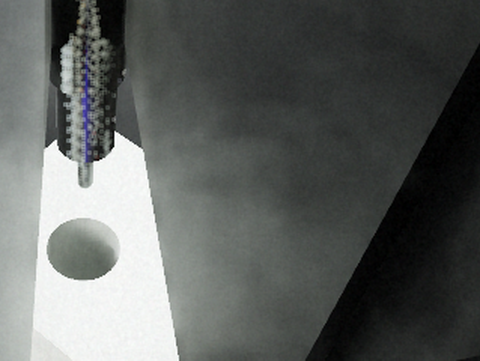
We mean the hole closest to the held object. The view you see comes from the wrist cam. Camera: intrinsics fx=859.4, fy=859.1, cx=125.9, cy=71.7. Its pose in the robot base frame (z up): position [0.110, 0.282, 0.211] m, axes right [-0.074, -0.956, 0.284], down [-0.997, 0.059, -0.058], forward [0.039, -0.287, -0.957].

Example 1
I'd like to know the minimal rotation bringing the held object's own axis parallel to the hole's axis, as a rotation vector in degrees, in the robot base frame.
[0, -4, 1]

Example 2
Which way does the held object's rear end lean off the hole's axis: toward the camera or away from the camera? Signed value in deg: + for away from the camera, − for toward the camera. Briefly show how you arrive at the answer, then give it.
Leading end at (85, 186)
30 mm back along its center line: (88, 22)
If it were straight, that would be at (89, 33)
The difference has a component of 10.9 px away from the camera
At about 5.62 px/mm, that's 10.9 / 5.62 = 1.9 mm
Its rear end leans asin(1.9 / 30) = 4° that way, so its leading end points toward the camera
Answer: 4

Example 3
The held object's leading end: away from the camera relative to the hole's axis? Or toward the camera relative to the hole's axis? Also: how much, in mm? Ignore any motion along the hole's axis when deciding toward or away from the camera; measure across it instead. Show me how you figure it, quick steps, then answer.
Leading end at (85, 186), hole at (83, 248)
Gap along the axis ≈ 24.2 mm
Pushed straight in, it lands at (82, 276)
Its miss has a component of 27.7 px toward the camera
Scale that way ≈ 5.21 px/mm
Offset = 27.7 / 5.21 = 5.3 mm
Answer: toward, 5.3 mm

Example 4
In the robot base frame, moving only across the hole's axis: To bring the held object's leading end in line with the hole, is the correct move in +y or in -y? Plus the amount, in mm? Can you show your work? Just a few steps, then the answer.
Move right ≈ 0.0 mm, along [-0.10, -0.97, 0.24]
Move away from the camera ≈ 5.3 mm, along [0.74, -0.23, -0.63]
y: 0.0 × -0.97 + 5.3 × -0.23 = -1.2 mm
Answer: -y, 1.2 mm

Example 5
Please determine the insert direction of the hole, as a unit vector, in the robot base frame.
[-0.67, -0.11, -0.73]
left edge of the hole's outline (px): (46, 247)
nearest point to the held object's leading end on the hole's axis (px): (86, 157)
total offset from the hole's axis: 5.3 mm
